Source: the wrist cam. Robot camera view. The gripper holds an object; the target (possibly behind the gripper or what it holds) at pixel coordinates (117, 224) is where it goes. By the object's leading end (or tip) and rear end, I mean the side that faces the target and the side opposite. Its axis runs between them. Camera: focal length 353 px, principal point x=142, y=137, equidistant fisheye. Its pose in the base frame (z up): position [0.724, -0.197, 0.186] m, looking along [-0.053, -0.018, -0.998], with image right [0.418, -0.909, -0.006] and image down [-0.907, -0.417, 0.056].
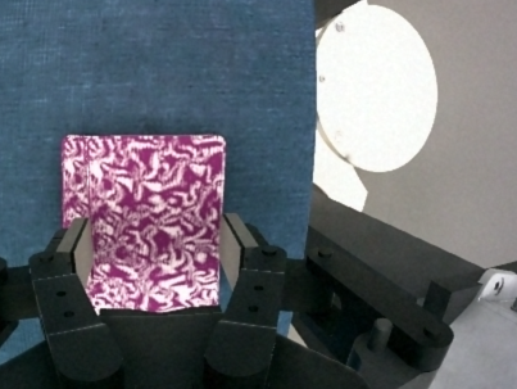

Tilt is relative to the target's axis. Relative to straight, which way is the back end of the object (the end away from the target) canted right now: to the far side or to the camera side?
Far side
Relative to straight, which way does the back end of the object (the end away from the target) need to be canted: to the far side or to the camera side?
Camera side
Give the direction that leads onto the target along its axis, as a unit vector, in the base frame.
[0.00, 0.00, -1.00]
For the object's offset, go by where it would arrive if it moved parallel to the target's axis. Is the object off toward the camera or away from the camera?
toward the camera
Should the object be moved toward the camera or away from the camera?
away from the camera
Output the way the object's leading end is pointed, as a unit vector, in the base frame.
[0.08, 0.04, -1.00]
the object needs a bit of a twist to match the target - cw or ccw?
cw
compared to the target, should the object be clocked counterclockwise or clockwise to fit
clockwise
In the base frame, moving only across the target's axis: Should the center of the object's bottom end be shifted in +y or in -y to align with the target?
+y
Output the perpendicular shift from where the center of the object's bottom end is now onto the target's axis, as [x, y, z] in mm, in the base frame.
[-10.0, 16.3, 0.0]
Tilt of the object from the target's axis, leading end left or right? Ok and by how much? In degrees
1 degree left
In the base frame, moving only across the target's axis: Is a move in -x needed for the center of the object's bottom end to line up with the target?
yes
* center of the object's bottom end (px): x=155, y=235
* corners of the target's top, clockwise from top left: x=64, y=134, x=180, y=141, x=167, y=301, x=62, y=293
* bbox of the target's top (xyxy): [62, 134, 180, 301]
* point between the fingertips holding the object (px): x=156, y=239
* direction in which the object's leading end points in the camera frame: [0.00, -0.14, 0.99]
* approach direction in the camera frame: [0.01, -0.06, 1.00]
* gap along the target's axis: 0.0236 m
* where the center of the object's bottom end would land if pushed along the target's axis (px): x=154, y=220
